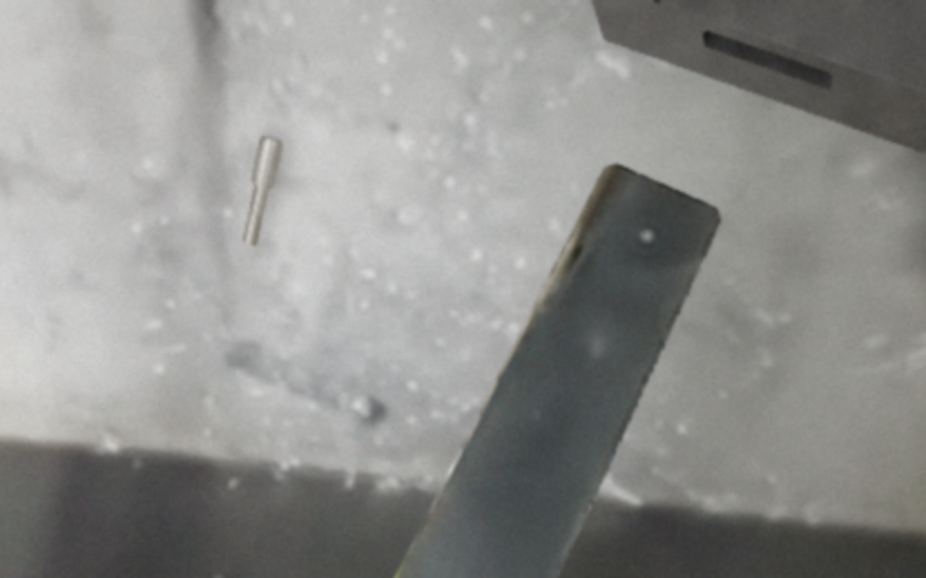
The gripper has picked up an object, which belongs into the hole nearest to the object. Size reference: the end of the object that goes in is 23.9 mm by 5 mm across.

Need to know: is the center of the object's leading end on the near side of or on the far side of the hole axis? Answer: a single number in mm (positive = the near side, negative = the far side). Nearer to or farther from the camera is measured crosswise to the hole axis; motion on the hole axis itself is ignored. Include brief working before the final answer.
Leading end at [665, 186], hole at [766, 59]
Gap along the axis ≈ 28.7 mm
Pushed straight in, it lands at [735, 44]
Its miss has a component of 0.8 px to the far side
Scale that way ≈ 2.61 px/mm
Offset = 0.8 / 2.61 = 0.3 mm
=> -0.3

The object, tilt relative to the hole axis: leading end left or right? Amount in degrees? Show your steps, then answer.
Leading end at [665, 186]
50 mm back along its center line: [544, 440]
If it were straight, that would be at [541, 438]
The difference has a component of 3.6 px right
At about 5.72 px/mm, that's 3.6 / 5.72 = 0.6 mm
Its tail end leans asin(0.6 / 50) = 1° that way, so its leading end points left
=> Left, 1°

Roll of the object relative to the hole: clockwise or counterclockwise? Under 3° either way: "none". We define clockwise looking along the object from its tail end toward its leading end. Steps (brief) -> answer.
Across its leading end, its midline runs from [608, 162] to [723, 210]
Matched to the hole, that would run from [609, 165] to [723, 207]
So it's rolled about 7° clockwise
=> Clockwise
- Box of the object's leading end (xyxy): [607, 157, 724, 215]
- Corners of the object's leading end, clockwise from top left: [607, 157], [724, 205], [722, 215], [609, 168]
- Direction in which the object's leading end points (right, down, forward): [0.43, -0.90, 0.07]
